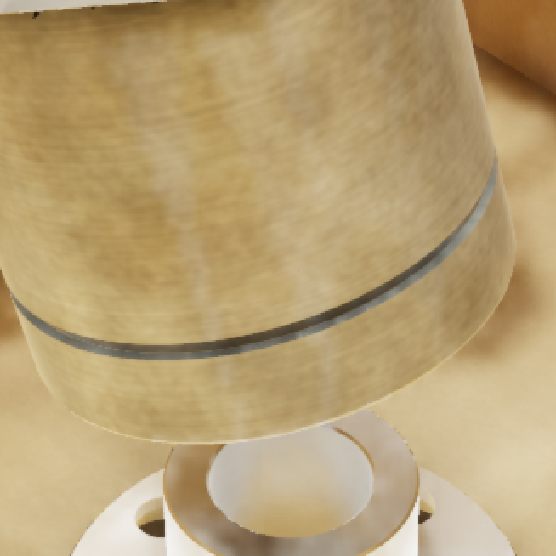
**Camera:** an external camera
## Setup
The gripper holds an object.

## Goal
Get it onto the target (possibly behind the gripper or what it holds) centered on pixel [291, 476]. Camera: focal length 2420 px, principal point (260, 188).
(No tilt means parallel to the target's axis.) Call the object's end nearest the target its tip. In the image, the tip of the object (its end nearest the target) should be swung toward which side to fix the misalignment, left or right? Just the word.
left
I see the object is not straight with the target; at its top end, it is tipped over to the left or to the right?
It is tipped to the left.
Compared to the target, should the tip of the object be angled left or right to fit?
Left.
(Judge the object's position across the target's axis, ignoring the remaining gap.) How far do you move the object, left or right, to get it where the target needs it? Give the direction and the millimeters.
1.6 mm right
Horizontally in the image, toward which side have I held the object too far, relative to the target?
The left.
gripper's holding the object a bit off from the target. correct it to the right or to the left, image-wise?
to the right
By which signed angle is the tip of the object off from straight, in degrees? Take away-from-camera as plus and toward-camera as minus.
-6°
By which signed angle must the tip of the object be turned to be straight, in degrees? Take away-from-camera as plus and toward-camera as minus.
+6°
